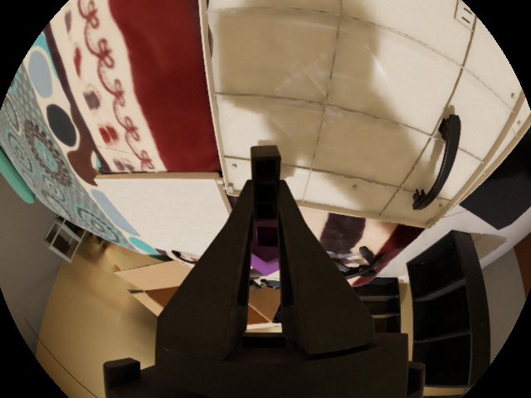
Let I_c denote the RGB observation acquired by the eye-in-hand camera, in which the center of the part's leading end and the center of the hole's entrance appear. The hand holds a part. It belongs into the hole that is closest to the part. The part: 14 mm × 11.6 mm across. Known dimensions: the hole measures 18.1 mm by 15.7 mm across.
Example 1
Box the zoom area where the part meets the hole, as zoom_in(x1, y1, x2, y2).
zoom_in(180, 140, 330, 290)
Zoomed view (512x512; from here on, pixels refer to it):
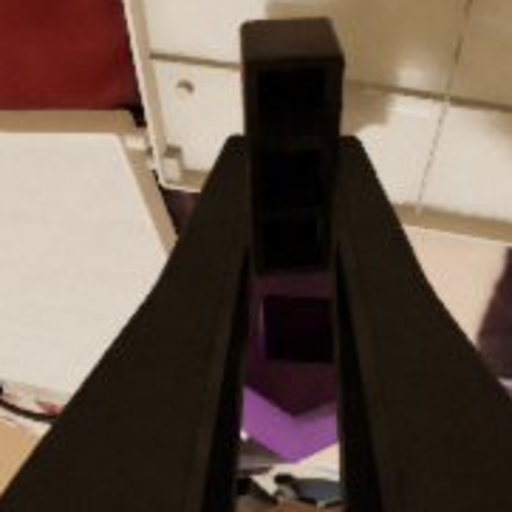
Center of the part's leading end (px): (288, 252)
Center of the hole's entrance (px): (301, 328)
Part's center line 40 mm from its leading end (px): (290, 58)
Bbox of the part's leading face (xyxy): [247, 227, 331, 279]
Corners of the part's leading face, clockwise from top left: (247, 232), (322, 227), (331, 273), (252, 279)
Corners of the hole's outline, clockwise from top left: (262, 293), (344, 299), (342, 364), (254, 357)
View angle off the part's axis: 43 degrees
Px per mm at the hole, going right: 4.7
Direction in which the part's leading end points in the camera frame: [-0.01, 0.74, 0.68]
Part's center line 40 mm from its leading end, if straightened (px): (287, 81)
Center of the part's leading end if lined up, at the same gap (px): (302, 260)
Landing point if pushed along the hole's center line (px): (288, 320)
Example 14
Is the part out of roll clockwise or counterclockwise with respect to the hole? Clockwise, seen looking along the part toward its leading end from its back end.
Counterclockwise
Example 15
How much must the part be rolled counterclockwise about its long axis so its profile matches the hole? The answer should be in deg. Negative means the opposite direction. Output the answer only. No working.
-11
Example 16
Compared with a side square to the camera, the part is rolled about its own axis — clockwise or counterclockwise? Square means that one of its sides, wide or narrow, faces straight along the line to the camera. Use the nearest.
Counterclockwise
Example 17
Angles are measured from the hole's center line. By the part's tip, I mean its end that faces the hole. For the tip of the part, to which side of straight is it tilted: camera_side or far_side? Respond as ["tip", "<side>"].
["tip", "camera_side"]
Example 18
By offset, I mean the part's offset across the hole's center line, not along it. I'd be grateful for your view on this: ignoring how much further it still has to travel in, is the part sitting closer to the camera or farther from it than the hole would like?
farther
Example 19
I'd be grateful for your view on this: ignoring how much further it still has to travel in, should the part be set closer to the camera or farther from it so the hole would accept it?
closer
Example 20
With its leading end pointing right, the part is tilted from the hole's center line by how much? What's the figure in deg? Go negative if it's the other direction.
0
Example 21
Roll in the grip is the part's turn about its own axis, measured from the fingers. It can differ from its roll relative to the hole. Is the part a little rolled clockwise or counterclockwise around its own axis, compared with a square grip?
Counterclockwise
